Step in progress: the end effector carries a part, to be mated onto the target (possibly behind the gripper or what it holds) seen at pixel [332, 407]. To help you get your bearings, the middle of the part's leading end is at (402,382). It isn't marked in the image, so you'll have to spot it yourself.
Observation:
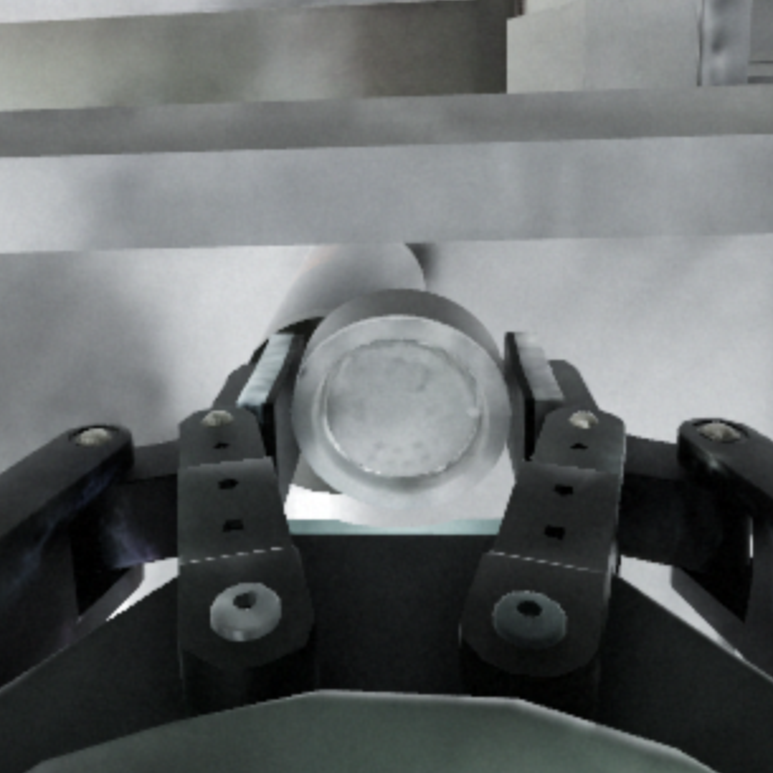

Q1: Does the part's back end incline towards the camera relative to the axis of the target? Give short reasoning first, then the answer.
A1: If it were straight, the part would be seen about 23° from end-on
It's seen about 30° from end-on
Its back end leans 30 - 23 = 7° away from the camera, so its leading end points towards the camera
Answer: no

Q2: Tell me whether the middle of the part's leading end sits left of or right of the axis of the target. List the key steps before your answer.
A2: Leading end at (402,382), target at (332,407)
Gap along the axis ≈ 8.9 mm
Pushed straight on, it lands at (402,365)
Its miss has a component of 64.4 px right
Scale that way ≈ 4.75 px/mm
Offset = 64.4 / 4.75 = 13.6 mm
Answer: right

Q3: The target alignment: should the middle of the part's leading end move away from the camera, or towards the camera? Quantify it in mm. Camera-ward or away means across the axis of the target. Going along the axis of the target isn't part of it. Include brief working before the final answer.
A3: Leading end at (402,382), target at (332,407)
Gap along the axis ≈ 8.9 mm
Pushed straight on, it lands at (402,365)
Its miss has a component of 50.3 px towards the camera
Scale that way ≈ 4.45 px/mm
Offset = 50.3 / 4.45 = 11.3 mm
Answer: 11.3 mm away
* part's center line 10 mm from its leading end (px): (401,409)
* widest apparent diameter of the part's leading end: 205 px
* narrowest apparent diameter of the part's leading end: 180 px
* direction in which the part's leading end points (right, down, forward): [0.06, -0.31, 0.95]
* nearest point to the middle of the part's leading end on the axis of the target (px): (328,426)
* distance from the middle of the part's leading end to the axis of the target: 17.7 mm
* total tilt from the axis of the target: 7°
